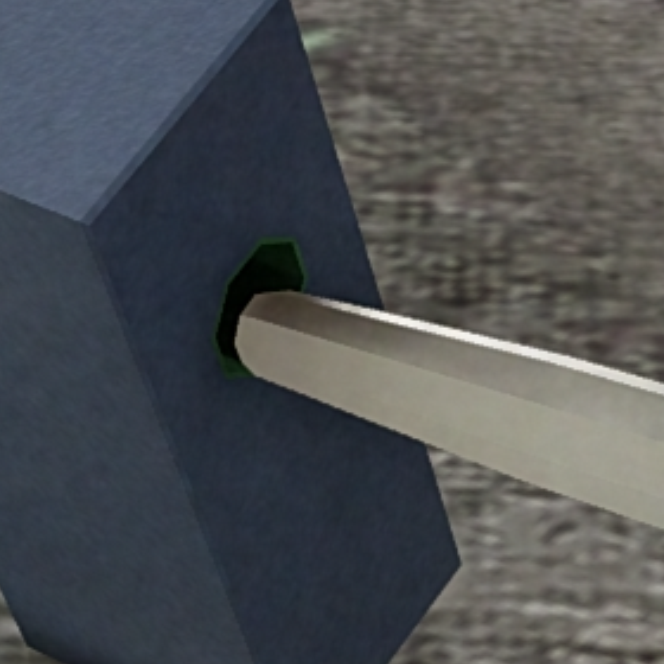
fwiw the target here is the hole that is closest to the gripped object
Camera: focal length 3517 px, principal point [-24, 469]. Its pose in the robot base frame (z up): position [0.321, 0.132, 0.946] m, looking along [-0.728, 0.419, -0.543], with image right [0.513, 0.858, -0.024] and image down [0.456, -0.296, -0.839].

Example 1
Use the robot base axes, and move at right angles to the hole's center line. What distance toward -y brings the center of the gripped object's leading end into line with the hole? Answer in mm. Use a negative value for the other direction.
-1.5
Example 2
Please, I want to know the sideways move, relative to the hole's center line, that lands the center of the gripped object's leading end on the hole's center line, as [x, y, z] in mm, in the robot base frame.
[-0.5, 1.5, 0.9]
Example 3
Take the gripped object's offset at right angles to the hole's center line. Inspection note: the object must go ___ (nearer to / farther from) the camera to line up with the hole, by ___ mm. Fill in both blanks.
Farther from, 0.7 mm
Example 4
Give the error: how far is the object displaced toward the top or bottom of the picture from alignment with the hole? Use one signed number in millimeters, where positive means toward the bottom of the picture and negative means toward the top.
+1.6 mm
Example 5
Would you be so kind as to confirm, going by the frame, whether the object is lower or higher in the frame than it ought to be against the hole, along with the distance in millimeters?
Lower, 1.6 mm
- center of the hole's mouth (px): [260, 307]
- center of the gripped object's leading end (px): [256, 327]
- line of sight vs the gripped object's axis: 58.9°
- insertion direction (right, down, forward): [-0.75, -0.34, 0.56]
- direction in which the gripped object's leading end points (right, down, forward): [-0.77, -0.28, 0.57]
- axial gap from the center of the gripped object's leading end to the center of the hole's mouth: 0.8 mm
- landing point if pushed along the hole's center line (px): [248, 324]
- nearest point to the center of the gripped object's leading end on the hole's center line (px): [268, 310]
